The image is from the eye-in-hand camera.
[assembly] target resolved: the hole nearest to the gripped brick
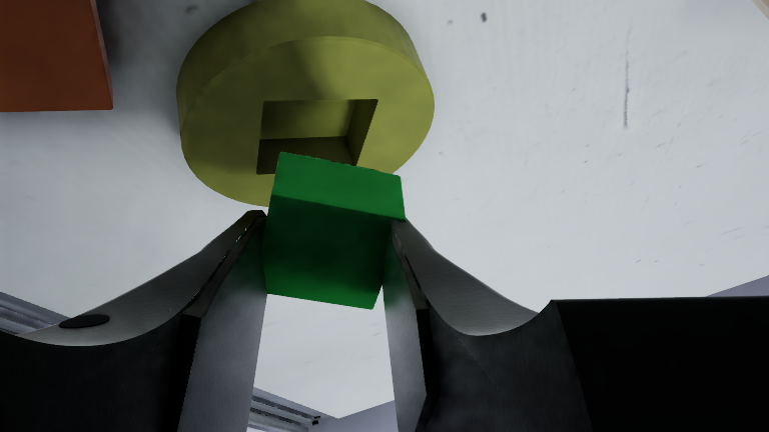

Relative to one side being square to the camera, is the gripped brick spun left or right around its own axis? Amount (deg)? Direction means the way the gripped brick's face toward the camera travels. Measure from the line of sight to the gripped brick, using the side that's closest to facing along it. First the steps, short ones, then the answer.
Across its leading end, its midline runs from (282, 191) to (375, 209)
Square to the camera, that would run from (282, 197) to (376, 203)
So it's rolled about 9° right
Answer: 9° right

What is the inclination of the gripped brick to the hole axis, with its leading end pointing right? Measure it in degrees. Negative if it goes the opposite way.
+10

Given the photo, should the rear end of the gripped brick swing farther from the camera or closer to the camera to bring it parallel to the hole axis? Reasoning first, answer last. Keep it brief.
If it were straight, the gripped brick would be seen about 58° from end-on
It's seen about 36° from end-on
Its rear end leans 58 - 36 = 22° closer to the camera, so its leading end points farther from the camera
Answer: farther

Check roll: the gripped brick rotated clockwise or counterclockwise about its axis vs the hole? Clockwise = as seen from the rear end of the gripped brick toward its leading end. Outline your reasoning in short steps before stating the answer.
Across its leading end, its midline runs from (282, 191) to (375, 209)
Matched to the hole, that would run from (282, 194) to (376, 206)
So it's rolled about 4° clockwise
Answer: clockwise

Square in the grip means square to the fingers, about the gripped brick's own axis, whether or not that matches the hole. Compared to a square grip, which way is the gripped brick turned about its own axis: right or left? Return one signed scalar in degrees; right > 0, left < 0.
+13

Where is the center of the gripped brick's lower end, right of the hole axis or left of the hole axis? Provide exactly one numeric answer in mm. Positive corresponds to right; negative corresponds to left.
-0.2
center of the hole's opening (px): (314, 138)
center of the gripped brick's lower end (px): (329, 200)
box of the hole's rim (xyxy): [255, 99, 378, 174]
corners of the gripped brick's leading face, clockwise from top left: (290, 151), (388, 171), (364, 243), (275, 228)
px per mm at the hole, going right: 3.3
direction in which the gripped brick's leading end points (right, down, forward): [-0.04, -0.61, 0.79]
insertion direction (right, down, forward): [-0.26, -0.83, 0.49]
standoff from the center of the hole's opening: 22.7 mm
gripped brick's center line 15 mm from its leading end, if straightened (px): (341, 246)
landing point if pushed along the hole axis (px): (314, 138)
